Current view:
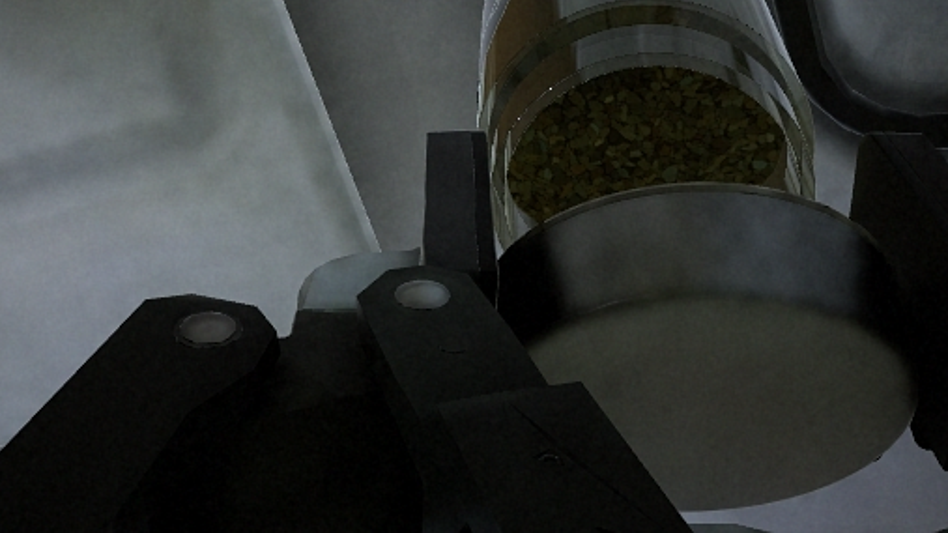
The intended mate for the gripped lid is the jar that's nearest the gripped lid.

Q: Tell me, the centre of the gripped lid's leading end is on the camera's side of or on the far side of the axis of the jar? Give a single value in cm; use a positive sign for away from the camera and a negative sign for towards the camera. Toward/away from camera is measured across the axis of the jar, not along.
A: +0.2
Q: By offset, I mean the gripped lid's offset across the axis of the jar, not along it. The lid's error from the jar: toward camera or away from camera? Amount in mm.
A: Away from camera, 2 mm.
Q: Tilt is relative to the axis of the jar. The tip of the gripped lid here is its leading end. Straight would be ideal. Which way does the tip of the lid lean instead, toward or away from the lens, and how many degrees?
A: Toward the lens, 22°
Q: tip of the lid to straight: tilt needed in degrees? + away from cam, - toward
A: +22°
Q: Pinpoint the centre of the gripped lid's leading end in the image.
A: (683, 309)
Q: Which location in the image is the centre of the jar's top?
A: (650, 201)
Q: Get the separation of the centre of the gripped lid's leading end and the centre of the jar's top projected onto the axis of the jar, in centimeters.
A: 2.3 cm
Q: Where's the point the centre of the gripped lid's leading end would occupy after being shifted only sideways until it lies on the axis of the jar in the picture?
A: (665, 299)
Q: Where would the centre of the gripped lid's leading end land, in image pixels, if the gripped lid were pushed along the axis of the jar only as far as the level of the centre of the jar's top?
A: (665, 210)
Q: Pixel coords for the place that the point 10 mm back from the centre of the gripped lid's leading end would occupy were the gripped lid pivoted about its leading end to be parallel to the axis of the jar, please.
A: (692, 361)
